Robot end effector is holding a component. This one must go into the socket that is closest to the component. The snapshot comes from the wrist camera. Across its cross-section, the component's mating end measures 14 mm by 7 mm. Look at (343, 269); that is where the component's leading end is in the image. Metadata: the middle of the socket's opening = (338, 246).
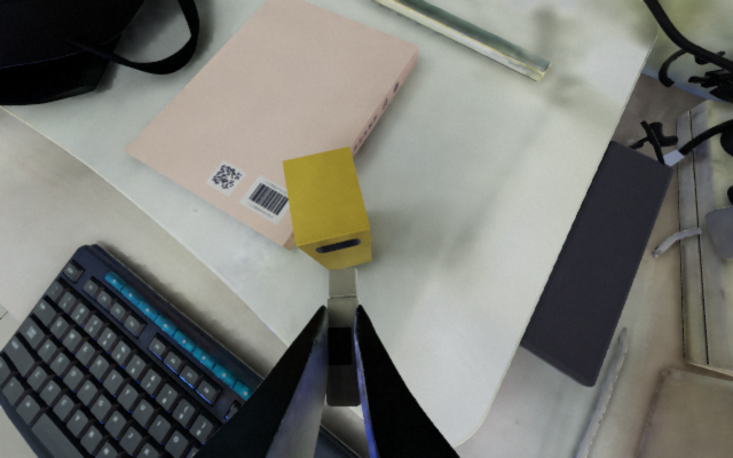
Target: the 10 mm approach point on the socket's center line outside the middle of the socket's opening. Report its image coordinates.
(343, 266)
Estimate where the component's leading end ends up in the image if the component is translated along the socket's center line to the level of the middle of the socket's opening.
(337, 243)
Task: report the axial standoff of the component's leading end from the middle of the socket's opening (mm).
12.1 mm
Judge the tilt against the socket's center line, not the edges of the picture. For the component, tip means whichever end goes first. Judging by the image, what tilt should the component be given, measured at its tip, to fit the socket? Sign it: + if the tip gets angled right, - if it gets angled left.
-11°
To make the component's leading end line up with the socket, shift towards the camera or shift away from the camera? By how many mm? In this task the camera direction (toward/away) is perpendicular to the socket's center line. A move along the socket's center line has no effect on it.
Hard to tell from this view: probably between 1.0 mm towards and 9.0 mm away. A closer look or another angle would help.
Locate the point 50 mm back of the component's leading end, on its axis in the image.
(344, 398)
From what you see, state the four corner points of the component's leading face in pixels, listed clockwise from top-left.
(328, 269), (355, 267), (357, 269), (331, 271)
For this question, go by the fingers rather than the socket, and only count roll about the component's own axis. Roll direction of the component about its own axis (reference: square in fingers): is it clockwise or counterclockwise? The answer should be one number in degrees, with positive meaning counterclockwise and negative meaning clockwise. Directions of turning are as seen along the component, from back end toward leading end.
+8
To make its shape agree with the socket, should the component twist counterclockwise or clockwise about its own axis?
Clockwise
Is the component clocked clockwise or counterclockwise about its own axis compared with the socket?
Counterclockwise
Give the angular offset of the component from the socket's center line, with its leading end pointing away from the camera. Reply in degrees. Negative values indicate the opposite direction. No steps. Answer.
+2
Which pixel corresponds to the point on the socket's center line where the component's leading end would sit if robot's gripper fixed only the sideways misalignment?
(344, 270)
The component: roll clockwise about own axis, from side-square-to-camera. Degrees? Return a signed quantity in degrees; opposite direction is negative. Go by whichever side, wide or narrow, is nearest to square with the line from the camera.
-14
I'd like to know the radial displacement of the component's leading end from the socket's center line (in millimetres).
5.1 mm
